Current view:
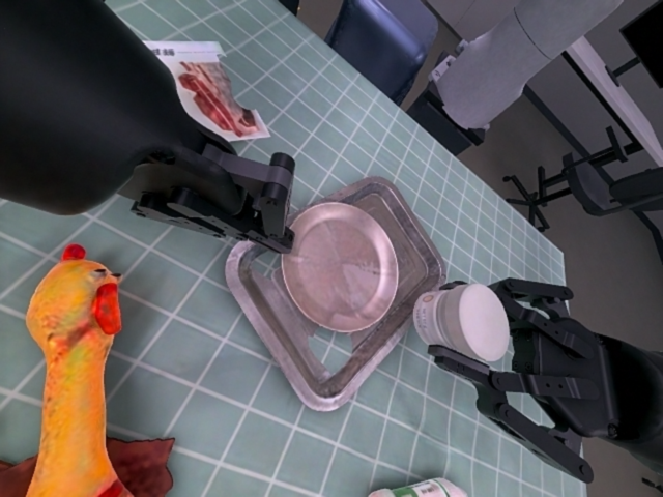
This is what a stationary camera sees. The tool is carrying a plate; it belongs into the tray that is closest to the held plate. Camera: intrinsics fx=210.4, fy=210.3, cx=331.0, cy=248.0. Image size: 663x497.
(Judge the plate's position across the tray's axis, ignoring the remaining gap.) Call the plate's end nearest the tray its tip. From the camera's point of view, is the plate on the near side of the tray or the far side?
The near side.
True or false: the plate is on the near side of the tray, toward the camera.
True
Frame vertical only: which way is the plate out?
Toward the top
